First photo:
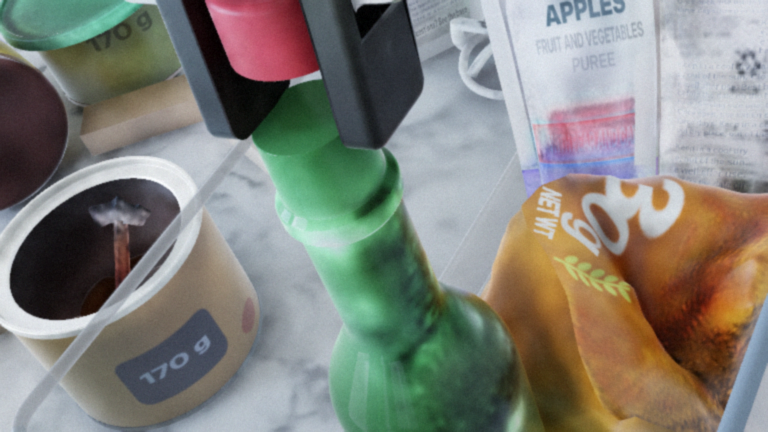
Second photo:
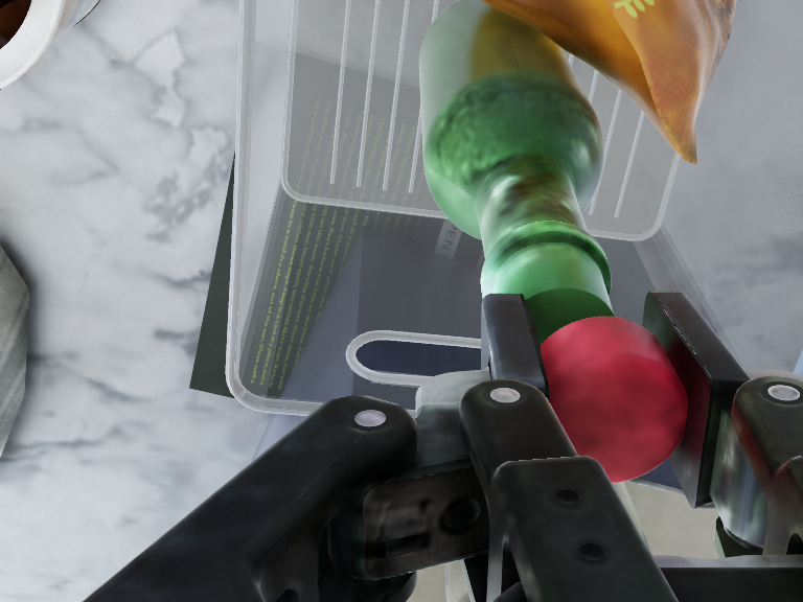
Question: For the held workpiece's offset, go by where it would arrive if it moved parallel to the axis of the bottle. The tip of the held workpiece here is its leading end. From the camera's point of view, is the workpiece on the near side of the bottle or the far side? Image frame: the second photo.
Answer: The near side.
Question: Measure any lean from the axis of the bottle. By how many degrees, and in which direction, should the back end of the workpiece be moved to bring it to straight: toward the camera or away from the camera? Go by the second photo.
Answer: 4°, away from the camera
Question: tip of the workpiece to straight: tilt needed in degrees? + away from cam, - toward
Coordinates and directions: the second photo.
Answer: -4°
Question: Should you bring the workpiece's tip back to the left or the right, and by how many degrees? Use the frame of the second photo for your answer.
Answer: The right, 3°
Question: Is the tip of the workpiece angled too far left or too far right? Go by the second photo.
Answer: Too far left
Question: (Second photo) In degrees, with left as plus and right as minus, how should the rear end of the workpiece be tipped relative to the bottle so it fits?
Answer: +3°
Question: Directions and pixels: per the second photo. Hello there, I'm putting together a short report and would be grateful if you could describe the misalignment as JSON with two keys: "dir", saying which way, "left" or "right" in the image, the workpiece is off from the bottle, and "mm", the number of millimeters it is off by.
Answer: {"dir": "right", "mm": 4.1}
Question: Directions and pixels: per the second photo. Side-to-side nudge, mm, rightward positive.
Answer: -4.1 mm
